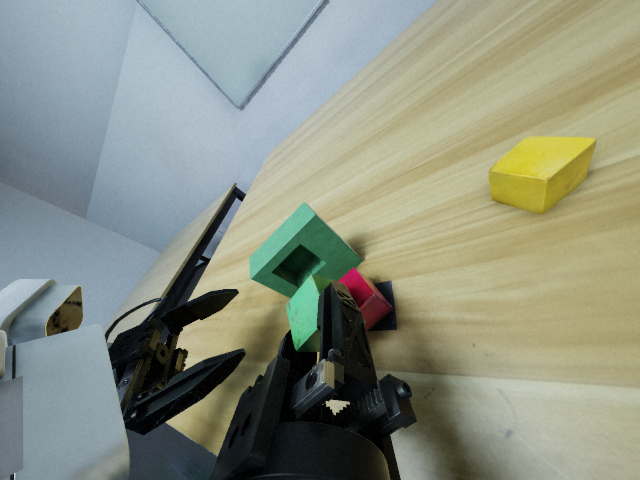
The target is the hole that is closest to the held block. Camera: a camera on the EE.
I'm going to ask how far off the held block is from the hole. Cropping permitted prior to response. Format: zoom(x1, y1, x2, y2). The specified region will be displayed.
zoom(240, 200, 380, 340)
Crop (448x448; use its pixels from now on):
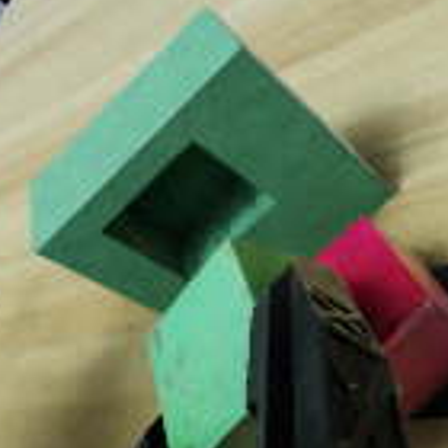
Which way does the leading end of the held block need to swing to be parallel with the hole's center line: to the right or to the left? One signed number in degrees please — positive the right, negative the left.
-2
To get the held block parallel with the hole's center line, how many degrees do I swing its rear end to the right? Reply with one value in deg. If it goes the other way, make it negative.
2
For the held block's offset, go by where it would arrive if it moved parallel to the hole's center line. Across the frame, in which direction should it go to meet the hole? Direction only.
left
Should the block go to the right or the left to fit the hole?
It should go to the left.
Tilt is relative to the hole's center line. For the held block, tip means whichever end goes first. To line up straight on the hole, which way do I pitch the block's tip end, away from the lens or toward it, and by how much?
Away from the lens, 4°
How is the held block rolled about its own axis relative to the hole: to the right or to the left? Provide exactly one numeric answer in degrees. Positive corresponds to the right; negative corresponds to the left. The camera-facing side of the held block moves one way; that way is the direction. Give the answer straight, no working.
-13
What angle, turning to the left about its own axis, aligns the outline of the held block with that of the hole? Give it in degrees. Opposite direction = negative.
-13
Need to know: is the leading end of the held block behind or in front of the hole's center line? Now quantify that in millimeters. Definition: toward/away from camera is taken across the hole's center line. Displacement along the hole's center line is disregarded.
In front, 5.6 mm
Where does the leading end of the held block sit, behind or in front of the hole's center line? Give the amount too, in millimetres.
In front, 5.6 mm
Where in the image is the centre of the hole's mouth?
[191, 215]
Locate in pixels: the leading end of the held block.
[242, 301]
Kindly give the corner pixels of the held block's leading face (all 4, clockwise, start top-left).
[227, 234], [334, 267], [254, 355], [144, 337]
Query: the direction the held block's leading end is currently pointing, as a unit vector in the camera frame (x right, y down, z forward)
[-0.32, -0.56, 0.76]
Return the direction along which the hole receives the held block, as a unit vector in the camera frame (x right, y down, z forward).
[-0.34, -0.49, 0.80]
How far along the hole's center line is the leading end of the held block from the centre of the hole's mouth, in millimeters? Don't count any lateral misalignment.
48.0 mm
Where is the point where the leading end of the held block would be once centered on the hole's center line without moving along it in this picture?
[234, 319]
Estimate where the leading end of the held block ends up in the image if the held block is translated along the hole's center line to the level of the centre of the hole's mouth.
[197, 199]
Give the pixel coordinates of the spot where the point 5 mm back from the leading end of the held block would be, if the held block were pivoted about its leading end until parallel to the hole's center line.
[248, 314]
